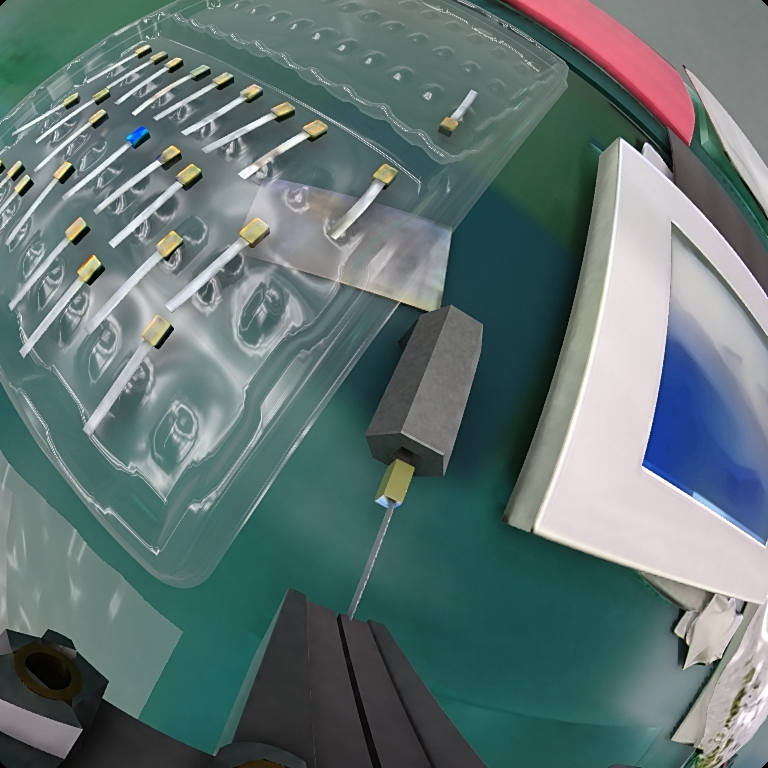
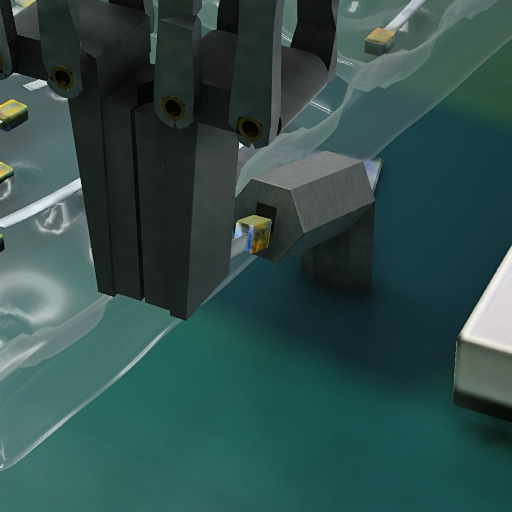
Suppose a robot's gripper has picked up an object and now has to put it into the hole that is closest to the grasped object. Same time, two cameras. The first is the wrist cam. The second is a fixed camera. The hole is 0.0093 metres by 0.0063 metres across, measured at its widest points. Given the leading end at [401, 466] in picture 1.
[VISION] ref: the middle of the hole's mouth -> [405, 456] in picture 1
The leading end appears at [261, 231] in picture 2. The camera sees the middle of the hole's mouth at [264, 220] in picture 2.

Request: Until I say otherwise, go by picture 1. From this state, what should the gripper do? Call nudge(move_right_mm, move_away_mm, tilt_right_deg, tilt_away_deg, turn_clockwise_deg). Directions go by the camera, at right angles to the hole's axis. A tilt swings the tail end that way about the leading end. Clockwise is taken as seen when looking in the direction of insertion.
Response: nudge(0.0, -2.6, -1, 2, 2)
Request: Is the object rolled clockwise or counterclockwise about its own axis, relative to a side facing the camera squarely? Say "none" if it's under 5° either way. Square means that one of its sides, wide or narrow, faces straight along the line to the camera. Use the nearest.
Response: clockwise
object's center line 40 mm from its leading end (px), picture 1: [346, 603]
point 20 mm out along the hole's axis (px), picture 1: [378, 522]
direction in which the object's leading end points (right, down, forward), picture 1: [0.34, -0.73, 0.60]
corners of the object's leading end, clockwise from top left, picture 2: [255, 214], [272, 218], [268, 247], [250, 243]
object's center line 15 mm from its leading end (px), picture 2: [237, 239]
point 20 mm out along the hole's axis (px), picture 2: [231, 234]
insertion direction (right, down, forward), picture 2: [0.45, -0.21, 0.87]
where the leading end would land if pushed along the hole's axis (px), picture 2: [265, 229]
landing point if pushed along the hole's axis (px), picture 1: [403, 460]
